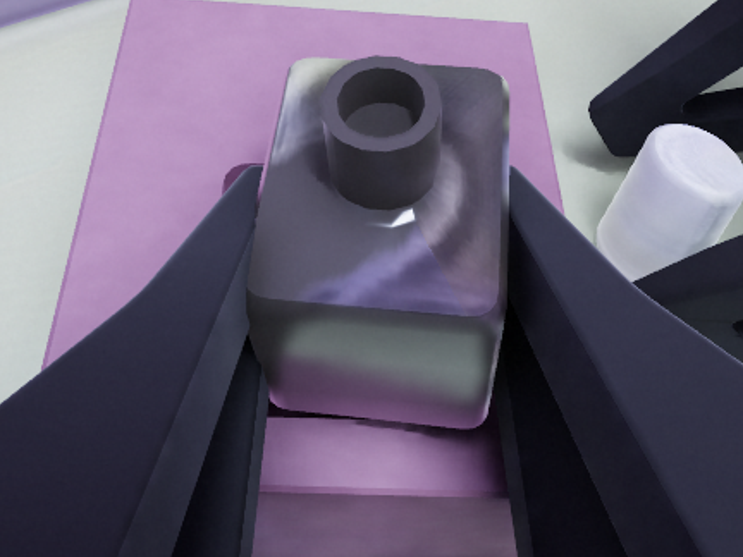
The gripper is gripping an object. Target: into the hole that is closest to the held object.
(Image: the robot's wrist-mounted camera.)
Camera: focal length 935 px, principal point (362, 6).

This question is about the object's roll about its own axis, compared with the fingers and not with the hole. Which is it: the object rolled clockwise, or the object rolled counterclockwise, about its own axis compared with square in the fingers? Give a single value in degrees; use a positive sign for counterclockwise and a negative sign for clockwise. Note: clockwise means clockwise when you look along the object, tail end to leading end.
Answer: -7
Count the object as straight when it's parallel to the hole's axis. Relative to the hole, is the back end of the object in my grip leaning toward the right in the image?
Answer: No
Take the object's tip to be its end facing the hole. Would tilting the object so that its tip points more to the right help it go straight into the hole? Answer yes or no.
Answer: no
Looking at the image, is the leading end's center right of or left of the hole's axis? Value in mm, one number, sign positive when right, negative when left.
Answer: 8
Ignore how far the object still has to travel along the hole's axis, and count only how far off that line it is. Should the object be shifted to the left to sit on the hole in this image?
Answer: Yes
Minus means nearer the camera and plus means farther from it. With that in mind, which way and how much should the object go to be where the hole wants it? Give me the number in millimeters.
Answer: +2 mm
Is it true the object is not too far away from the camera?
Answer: Yes
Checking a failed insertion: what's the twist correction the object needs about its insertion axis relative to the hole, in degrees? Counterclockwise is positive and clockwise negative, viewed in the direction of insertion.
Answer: 7°
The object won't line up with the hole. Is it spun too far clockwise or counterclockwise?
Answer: It's spun 7° too far clockwise.
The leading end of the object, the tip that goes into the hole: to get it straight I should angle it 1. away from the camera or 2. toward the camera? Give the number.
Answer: 2
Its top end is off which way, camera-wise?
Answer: Toward the camera.
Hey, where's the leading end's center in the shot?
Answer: (388, 296)
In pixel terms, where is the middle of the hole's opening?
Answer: (328, 279)
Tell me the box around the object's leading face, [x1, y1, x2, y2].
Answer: [264, 180, 493, 437]
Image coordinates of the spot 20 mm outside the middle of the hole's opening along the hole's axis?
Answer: (343, 193)
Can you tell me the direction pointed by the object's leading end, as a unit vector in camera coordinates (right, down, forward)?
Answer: [0.00, 0.68, 0.73]
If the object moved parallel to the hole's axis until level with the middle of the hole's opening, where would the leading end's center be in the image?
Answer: (385, 308)
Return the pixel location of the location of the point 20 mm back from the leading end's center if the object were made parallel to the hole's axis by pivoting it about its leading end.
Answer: (410, 209)
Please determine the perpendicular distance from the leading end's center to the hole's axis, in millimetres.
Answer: 8
